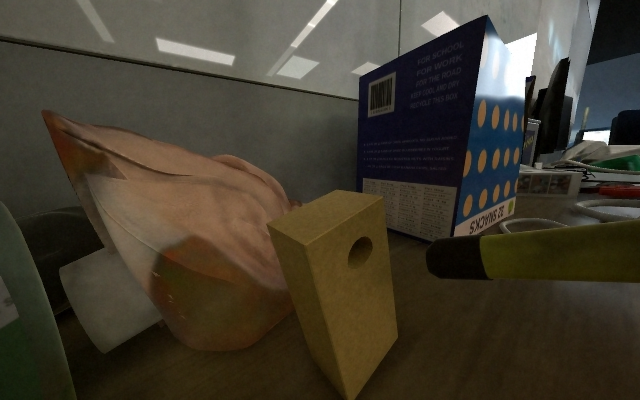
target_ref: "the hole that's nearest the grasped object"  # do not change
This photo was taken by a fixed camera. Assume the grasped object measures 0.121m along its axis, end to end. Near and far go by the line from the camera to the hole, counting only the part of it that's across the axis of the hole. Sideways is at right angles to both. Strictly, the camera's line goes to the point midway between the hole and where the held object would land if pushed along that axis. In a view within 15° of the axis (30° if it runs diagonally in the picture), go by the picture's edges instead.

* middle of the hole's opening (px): (360, 252)
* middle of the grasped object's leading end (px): (431, 258)
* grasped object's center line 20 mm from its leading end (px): (523, 257)
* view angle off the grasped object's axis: 67°
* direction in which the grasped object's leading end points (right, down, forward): [-0.62, 0.23, 0.75]
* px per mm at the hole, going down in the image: 2.5
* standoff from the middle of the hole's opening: 25 mm
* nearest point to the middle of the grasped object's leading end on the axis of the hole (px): (425, 281)
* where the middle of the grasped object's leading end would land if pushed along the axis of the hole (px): (365, 235)
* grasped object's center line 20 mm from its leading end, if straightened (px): (525, 290)

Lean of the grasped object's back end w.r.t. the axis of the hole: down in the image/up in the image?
up

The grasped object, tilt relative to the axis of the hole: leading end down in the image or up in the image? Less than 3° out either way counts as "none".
down
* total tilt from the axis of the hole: 21°
